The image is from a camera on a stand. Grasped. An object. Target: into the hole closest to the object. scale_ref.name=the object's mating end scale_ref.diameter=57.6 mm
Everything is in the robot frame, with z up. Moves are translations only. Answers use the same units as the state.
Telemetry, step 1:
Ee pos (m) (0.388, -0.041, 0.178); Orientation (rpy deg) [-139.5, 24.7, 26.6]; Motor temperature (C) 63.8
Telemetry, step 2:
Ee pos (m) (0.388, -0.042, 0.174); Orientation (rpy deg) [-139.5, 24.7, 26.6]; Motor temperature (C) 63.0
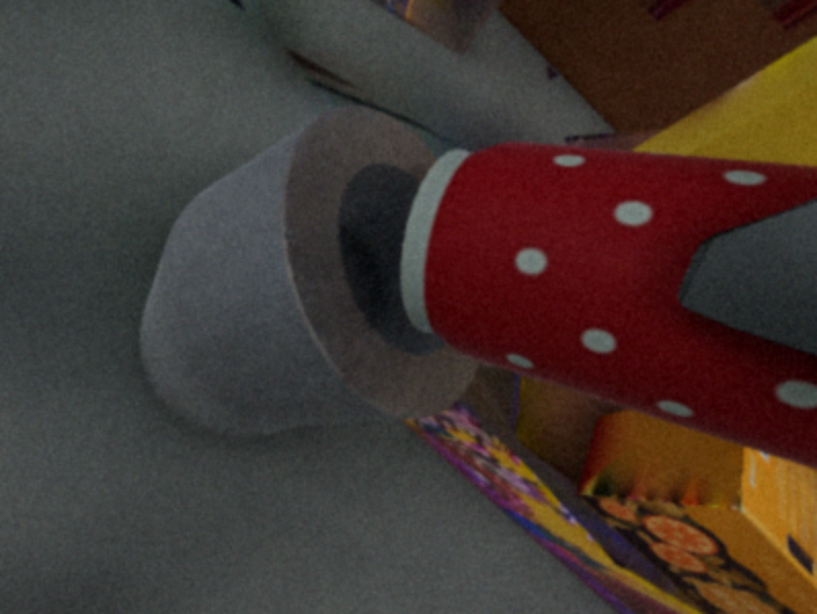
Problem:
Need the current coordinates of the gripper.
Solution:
(0.388, -0.042, 0.174)

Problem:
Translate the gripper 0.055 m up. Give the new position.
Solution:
(0.388, -0.042, 0.229)

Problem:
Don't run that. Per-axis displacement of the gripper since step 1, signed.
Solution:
(0.000, -0.001, -0.004)

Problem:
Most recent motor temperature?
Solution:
63.0 C
